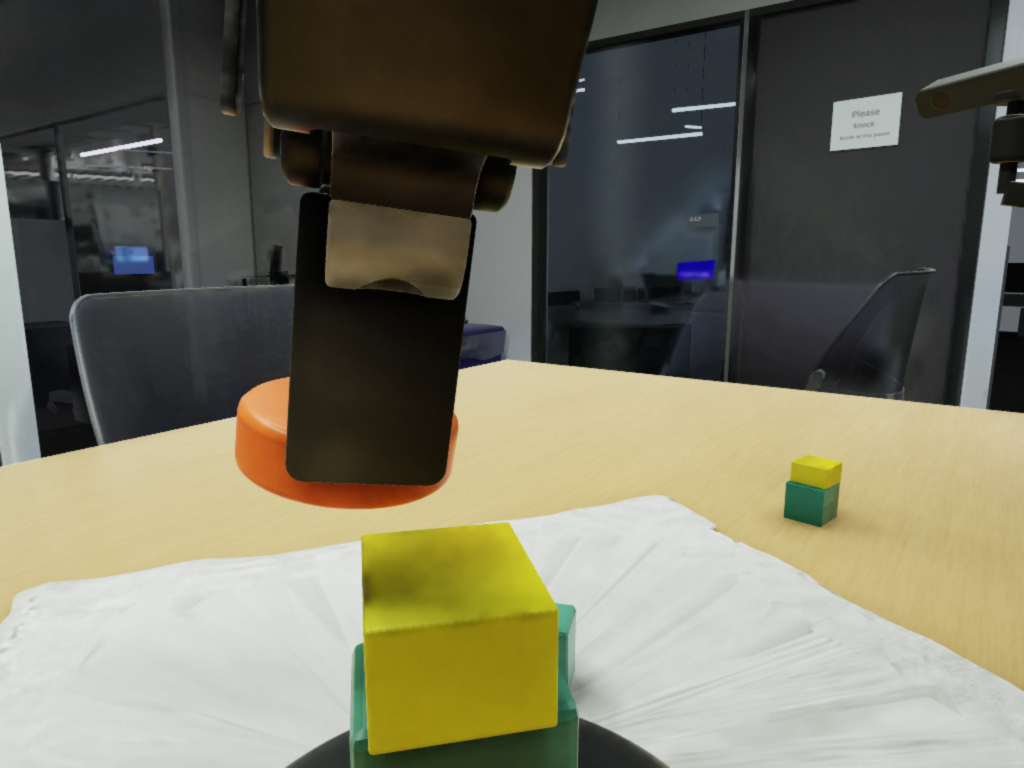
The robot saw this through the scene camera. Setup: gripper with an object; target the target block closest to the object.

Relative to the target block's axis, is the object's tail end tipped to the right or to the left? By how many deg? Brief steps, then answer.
Lower end at (347, 463)
10 mm back along its center line: (352, 409)
If it were straight, that would be at (344, 407)
The difference has a component of 8.7 px to the right
At about 6.09 px/mm, that's 8.7 / 6.09 = 1.4 mm
Its tail end leans asin(1.4 / 10) = 8° that way, so its lower end points to the left
Final answer: Right, 8°
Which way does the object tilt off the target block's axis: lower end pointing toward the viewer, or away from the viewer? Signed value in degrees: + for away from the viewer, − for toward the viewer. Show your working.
Lower end at (347, 463)
10 mm back along its center line: (352, 409)
If it were straight, that would be at (344, 407)
The difference has a component of 1.5 px toward the viewer
At about 1.32 px/mm, that's 1.5 / 1.32 = 1.1 mm
Its tail end leans asin(1.1 / 10) = 6° that way, so its lower end points away from the viewer
Final answer: 6
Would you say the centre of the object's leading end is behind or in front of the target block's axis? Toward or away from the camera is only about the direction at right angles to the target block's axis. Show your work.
Lower end at (347, 463), target block at (448, 566)
Gap along the axis ≈ 17.4 mm
Pushed straight on, it lands at (351, 558)
Its miss has a component of 15.3 px away from the viewer
Scale that way ≈ 2.49 px/mm
Offset = 15.3 / 2.49 = 6.1 mm
Final answer: Behind
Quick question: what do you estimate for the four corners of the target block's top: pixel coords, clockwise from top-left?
(360, 533), (509, 520), (561, 608), (361, 631)
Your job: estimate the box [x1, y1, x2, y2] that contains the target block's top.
[360, 520, 561, 631]
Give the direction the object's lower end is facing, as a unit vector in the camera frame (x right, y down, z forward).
[-0.16, 0.95, 0.27]
